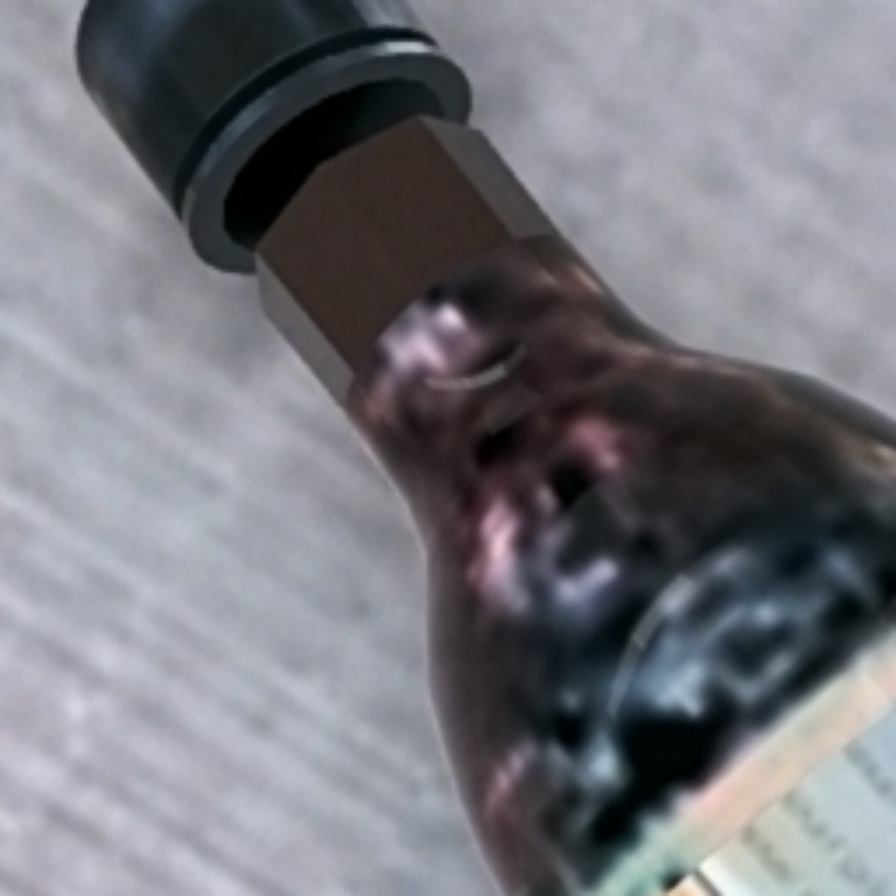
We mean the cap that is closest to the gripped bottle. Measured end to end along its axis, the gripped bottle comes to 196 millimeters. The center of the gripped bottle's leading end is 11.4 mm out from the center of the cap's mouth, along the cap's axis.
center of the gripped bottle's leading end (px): (370, 219)
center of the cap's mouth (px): (335, 168)
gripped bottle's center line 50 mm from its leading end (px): (732, 670)
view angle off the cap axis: 66°
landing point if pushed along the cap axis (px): (288, 104)

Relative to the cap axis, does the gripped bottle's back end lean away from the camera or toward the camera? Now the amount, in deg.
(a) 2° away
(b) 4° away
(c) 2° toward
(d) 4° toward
c

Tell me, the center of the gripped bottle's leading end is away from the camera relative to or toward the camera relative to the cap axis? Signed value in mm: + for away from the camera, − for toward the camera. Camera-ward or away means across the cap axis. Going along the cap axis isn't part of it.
-14.4

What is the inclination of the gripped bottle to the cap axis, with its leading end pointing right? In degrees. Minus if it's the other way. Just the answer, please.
-4
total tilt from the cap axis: 4°
